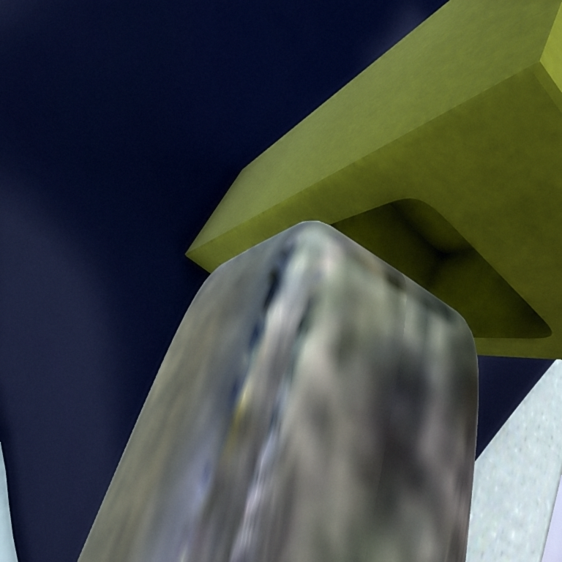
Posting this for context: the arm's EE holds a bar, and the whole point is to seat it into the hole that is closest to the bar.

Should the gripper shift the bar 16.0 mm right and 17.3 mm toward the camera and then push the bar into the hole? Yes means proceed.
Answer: No. That move goes the wrong way. Tilt the bar's tail end 10° left, pivoting on its leading end. Shift the bar 16.0 mm right and 17.3 mm away from the camera. Then guide it straight in.

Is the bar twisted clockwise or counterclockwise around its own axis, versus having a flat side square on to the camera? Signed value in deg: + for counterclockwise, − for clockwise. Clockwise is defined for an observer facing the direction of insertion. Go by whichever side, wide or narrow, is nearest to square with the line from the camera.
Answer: -35

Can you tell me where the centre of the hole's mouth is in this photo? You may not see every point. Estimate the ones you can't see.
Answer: (413, 283)

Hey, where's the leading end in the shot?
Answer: (339, 283)

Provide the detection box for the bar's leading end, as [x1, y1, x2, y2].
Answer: [225, 207, 468, 328]

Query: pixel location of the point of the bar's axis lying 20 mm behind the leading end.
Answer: (316, 369)

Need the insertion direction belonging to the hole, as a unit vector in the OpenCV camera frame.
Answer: [0.45, -0.82, 0.36]

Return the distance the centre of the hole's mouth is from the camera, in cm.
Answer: 11.6 cm

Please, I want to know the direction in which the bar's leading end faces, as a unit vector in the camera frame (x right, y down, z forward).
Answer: [0.29, -0.87, 0.39]

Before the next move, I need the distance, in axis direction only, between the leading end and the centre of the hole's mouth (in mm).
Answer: 16.3 mm

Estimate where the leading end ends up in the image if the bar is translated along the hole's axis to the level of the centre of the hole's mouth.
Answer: (367, 226)

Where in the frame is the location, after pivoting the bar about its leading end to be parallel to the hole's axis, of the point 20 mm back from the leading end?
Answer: (299, 363)
